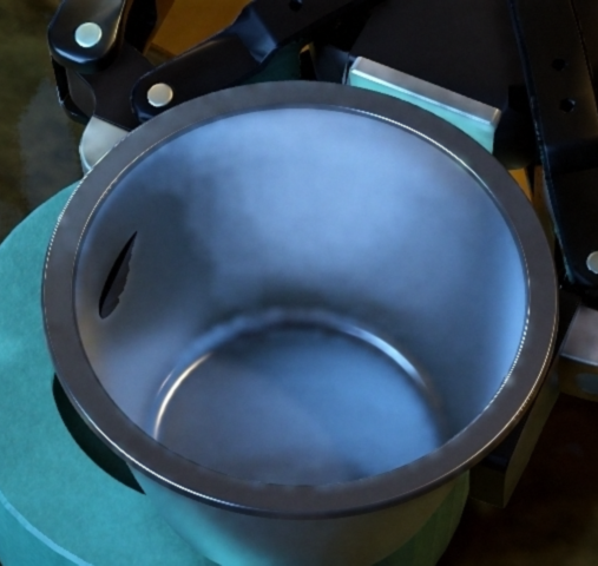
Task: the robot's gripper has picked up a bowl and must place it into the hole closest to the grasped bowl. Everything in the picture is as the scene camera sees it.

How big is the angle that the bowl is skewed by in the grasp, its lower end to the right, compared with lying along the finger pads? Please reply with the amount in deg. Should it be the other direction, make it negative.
0
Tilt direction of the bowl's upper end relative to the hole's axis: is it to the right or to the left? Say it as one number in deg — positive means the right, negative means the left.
0
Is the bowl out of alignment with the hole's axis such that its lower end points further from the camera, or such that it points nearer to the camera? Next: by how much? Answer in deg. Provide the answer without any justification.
0 deg
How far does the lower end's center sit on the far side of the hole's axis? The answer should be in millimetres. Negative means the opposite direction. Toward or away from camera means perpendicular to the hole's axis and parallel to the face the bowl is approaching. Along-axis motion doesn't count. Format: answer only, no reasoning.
-20.1
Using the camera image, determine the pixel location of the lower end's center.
[295, 448]
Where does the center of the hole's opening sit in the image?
[220, 359]
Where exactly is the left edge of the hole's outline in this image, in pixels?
[49, 355]
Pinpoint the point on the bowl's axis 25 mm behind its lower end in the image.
[297, 382]
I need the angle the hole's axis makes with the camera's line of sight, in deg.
32
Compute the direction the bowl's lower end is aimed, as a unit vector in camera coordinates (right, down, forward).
[-0.05, 0.55, 0.84]
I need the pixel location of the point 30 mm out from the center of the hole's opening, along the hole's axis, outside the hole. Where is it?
[221, 275]
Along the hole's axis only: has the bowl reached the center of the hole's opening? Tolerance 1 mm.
yes
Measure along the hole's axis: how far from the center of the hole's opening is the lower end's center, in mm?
0.4 mm
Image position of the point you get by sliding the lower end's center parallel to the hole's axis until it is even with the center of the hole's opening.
[295, 449]
